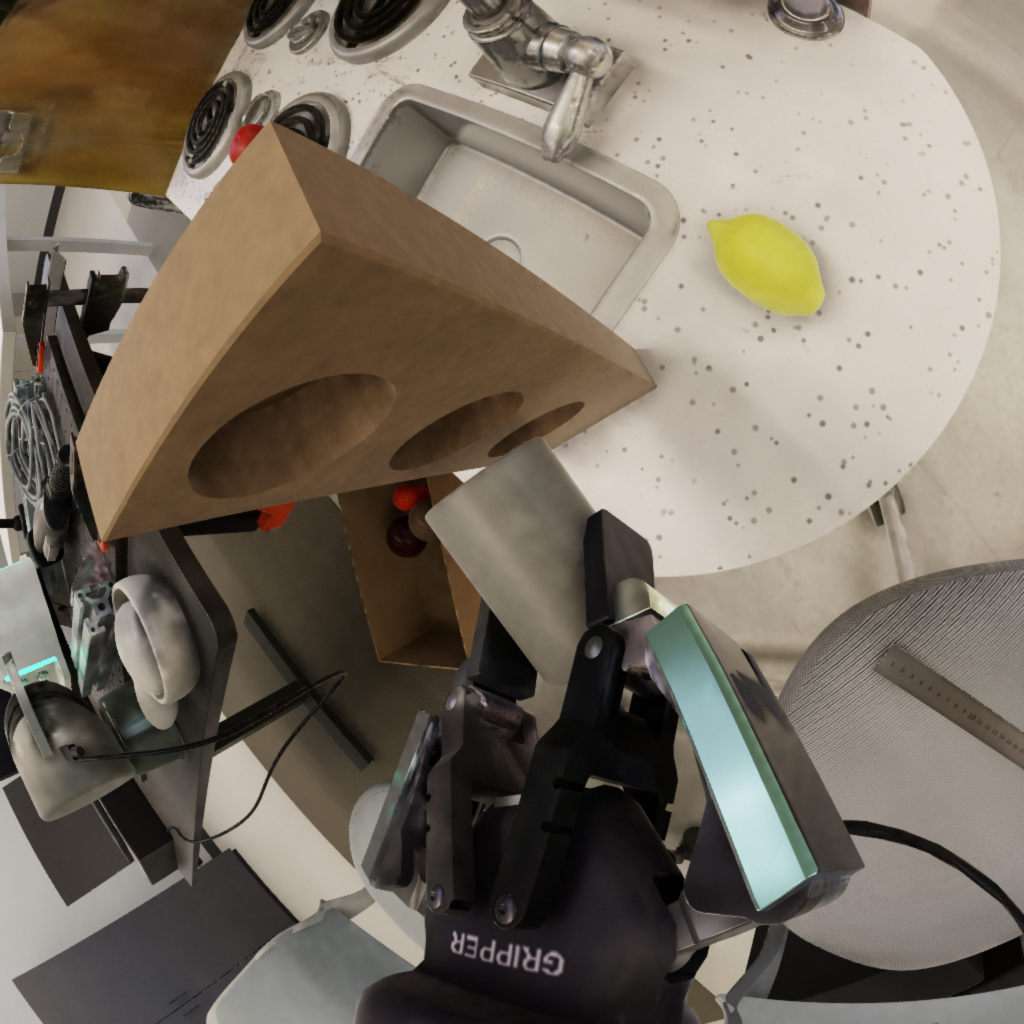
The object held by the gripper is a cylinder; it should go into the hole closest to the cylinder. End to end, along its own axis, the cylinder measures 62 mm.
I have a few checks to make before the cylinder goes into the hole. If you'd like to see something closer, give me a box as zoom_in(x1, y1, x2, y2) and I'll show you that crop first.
zoom_in(300, 310, 690, 700)
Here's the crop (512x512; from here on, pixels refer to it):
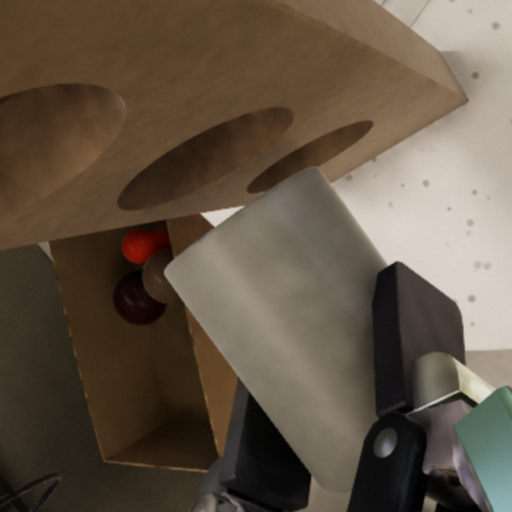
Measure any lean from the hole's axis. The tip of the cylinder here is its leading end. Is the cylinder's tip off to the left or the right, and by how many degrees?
The left, 8°
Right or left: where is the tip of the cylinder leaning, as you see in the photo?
left
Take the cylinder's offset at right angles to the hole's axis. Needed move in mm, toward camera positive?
6 mm
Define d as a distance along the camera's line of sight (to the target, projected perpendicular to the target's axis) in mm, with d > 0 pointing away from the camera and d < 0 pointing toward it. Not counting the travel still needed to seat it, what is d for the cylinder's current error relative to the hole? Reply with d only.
6
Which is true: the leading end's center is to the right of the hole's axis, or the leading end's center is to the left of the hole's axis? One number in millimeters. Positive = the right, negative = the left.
0
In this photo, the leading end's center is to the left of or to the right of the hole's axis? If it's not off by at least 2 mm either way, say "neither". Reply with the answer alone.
neither
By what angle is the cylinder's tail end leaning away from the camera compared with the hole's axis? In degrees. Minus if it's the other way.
4
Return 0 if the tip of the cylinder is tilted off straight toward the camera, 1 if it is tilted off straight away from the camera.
0
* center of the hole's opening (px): (207, 161)
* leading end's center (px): (238, 217)
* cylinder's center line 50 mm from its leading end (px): (366, 394)
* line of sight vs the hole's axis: 76°
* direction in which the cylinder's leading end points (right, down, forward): [-0.58, -0.81, -0.01]
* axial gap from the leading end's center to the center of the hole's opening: 14 mm
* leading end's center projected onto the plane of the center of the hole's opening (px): (211, 166)
